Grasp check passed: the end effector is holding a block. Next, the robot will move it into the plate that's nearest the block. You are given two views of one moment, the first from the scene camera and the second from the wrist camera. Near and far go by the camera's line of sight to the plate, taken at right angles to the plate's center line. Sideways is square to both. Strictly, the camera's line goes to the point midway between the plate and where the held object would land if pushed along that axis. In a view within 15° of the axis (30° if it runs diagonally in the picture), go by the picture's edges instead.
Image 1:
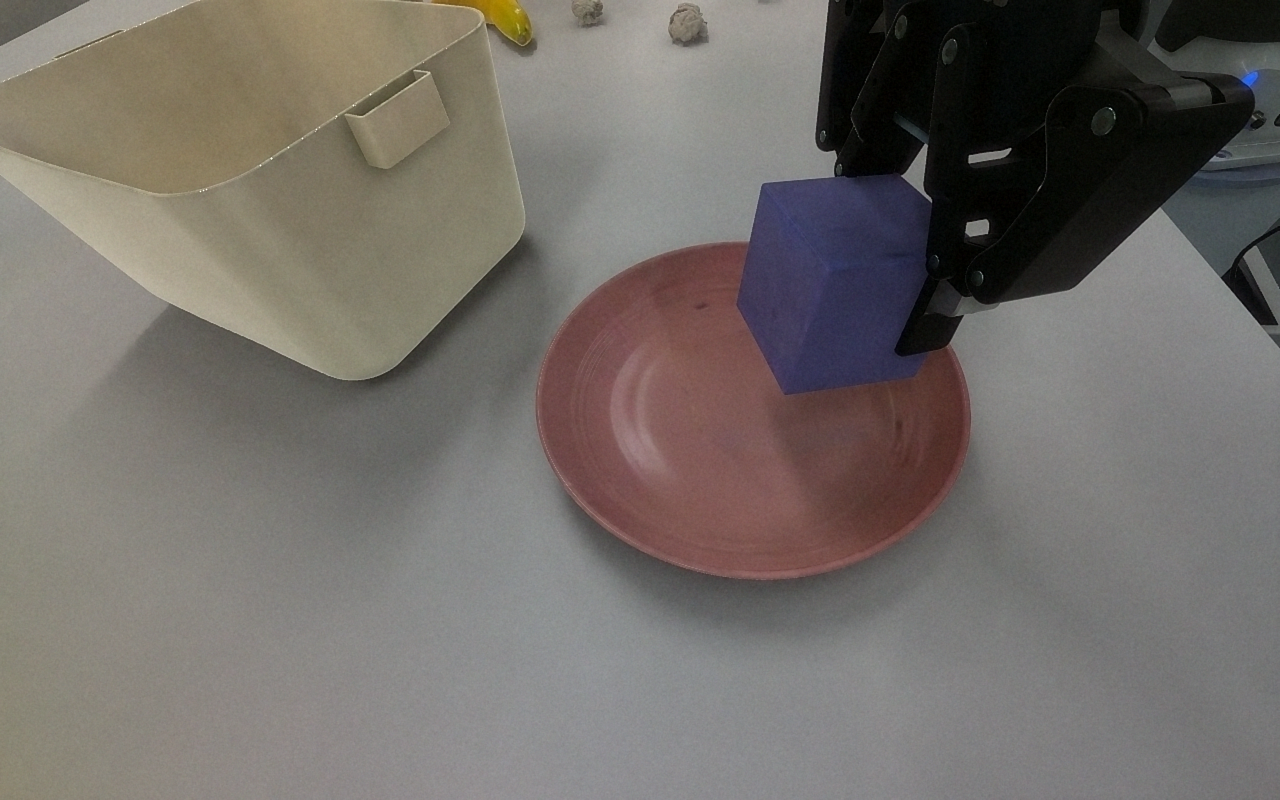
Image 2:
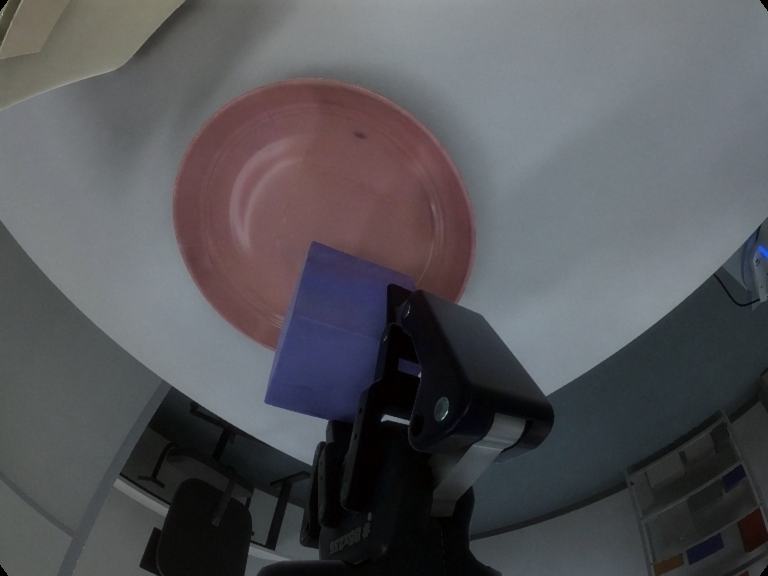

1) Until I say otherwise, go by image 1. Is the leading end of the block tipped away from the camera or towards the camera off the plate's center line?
towards
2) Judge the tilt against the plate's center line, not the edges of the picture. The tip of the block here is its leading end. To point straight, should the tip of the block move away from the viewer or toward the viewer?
away
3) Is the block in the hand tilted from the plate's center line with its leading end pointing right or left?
left
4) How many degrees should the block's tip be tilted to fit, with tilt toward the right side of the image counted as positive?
5°
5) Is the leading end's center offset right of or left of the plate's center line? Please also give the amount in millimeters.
32.8 mm right
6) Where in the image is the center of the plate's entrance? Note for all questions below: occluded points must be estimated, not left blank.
(740, 370)
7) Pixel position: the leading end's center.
(819, 339)
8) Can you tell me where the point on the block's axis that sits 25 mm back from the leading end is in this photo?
(836, 293)
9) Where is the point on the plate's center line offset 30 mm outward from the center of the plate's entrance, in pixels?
(744, 326)
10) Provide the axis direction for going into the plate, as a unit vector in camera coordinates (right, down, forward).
[0.10, 0.60, 0.80]
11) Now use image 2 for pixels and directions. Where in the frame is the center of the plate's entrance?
(306, 251)
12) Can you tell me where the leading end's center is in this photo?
(344, 301)
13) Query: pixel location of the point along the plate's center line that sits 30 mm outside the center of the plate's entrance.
(289, 277)
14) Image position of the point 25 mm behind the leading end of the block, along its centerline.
(342, 330)
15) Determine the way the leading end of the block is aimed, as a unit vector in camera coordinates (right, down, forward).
[-0.06, -0.56, 0.83]
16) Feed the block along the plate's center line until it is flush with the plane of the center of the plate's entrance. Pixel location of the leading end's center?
(350, 282)
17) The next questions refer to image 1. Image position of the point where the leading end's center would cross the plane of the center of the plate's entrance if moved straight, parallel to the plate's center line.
(812, 367)
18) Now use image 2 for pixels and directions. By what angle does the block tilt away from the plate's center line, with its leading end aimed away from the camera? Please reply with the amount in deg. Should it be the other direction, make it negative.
4
